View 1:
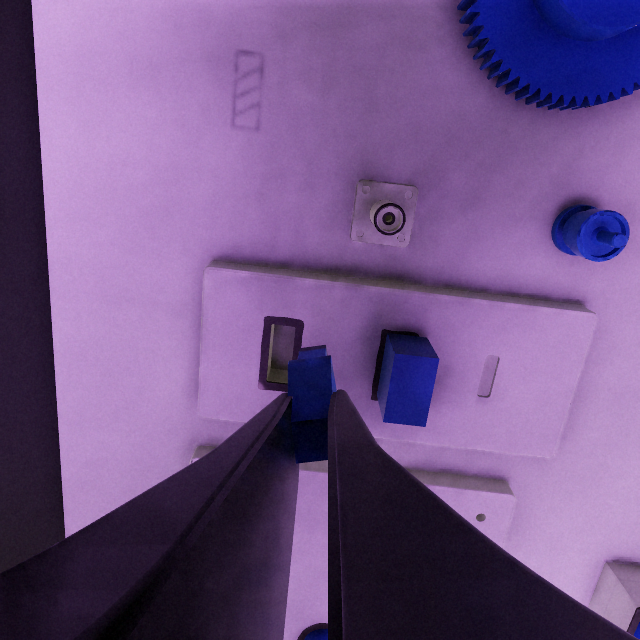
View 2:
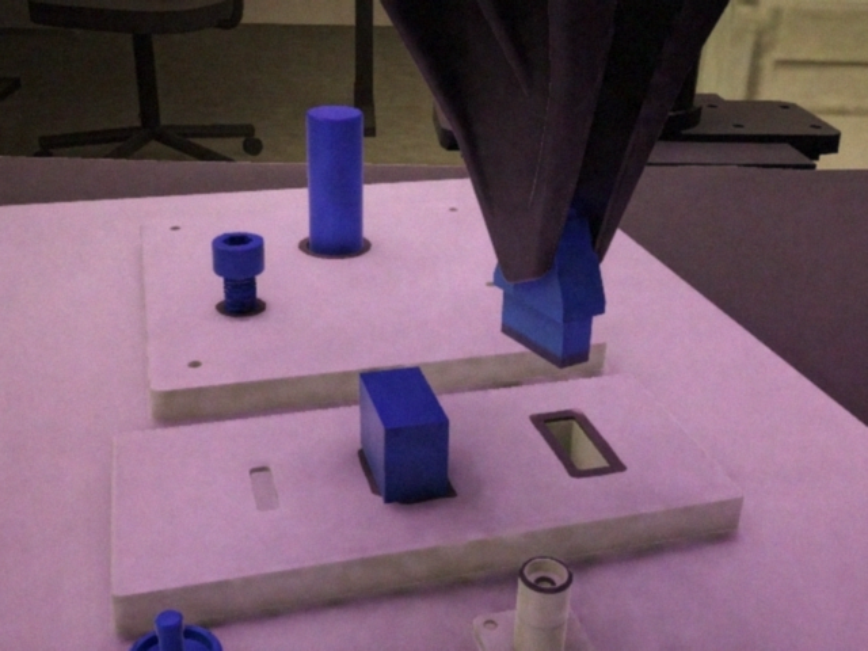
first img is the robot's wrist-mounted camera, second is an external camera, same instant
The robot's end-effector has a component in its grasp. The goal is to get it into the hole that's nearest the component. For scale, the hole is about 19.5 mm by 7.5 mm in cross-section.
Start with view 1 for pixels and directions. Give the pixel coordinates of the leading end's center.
(318, 379)
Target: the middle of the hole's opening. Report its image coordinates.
(280, 355)
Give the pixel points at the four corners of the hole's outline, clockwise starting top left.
(271, 323), (295, 326), (289, 385), (265, 382)
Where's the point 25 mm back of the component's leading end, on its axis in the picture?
(314, 438)
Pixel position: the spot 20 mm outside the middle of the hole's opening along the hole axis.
(272, 383)
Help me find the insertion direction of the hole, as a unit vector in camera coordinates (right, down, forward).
[0.03, -0.31, 0.95]
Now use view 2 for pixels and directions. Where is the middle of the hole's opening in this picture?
(576, 441)
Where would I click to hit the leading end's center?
(543, 345)
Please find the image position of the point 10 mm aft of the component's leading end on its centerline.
(547, 296)
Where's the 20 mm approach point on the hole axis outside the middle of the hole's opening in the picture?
(586, 356)
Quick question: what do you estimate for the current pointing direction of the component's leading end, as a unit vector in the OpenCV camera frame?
[-0.02, 0.91, 0.41]
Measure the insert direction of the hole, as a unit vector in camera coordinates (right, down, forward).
[-0.03, 0.90, 0.44]
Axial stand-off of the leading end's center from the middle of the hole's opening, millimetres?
26.5 mm
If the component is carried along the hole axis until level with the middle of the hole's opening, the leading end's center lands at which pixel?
(532, 464)
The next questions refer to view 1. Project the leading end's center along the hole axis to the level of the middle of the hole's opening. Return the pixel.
(321, 342)
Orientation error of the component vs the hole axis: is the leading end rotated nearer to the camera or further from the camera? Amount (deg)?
nearer, 2°
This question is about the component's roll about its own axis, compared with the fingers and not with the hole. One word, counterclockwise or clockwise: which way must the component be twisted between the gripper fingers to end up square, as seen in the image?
clockwise
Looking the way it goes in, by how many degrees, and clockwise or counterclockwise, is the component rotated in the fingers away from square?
It's rotated 4° counterclockwise away from square.
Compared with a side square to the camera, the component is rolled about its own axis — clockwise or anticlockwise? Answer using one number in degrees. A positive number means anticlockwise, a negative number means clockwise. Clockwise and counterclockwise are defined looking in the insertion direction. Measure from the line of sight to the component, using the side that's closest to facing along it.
+13
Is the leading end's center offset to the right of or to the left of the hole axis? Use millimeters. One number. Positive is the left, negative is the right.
-11.5
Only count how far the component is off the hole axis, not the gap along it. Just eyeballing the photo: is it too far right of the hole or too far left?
It's too far right.
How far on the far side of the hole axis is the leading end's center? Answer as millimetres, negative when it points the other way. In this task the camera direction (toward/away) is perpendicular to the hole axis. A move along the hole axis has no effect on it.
-6.4
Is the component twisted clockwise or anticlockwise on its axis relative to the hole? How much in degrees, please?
anticlockwise, 16°
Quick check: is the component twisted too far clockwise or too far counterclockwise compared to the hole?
counterclockwise
